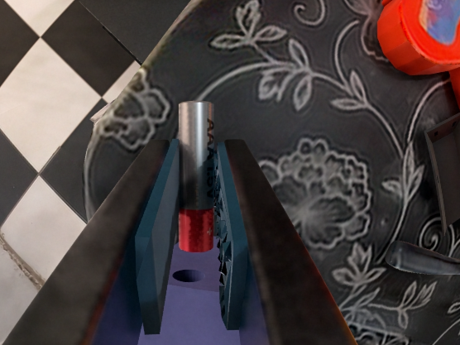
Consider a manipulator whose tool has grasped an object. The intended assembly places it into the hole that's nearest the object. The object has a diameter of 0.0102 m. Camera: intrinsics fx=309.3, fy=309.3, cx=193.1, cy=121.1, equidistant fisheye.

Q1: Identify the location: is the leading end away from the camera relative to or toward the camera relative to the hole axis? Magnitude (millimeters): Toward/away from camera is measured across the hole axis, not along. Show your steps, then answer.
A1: Leading end at (196, 251), hole at (188, 275)
Gap along the axis ≈ 12.3 mm
Pushed straight in, it lands at (195, 287)
Its miss has a component of 11.4 px toward the camera
Scale that way ≈ 1.27 px/mm
Offset = 11.4 / 1.27 = 9.0 mm
Answer: Toward, 9.0 mm

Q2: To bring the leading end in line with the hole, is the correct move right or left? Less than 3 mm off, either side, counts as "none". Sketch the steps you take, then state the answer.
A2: Leading end at (196, 251), hole at (188, 275)
Gap along the axis ≈ 12.3 mm
Pushed straight in, it lands at (195, 287)
Its miss has a component of 7.1 px right
Scale that way ≈ 3.12 px/mm
Offset = 7.1 / 3.12 = 2.3 mm
Answer: none

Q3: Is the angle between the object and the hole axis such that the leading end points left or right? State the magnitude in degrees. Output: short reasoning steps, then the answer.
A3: Leading end at (196, 251)
30 mm back along its center line: (196, 151)
If it were straight, that would be at (197, 151)
The difference has a component of 1.2 px left
At about 3.47 px/mm, that's 1.2 / 3.47 = 0.3 mm
Its back end leans asin(0.3 / 30) = 1° that way, so its leading end points right
Answer: Right, 1°

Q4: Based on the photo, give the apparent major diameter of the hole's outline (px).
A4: 33 px

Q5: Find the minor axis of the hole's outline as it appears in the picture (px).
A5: 13 px

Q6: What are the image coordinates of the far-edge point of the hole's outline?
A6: (188, 269)

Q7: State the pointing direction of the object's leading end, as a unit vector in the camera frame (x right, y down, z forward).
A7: [0.00, 1.00, -0.07]
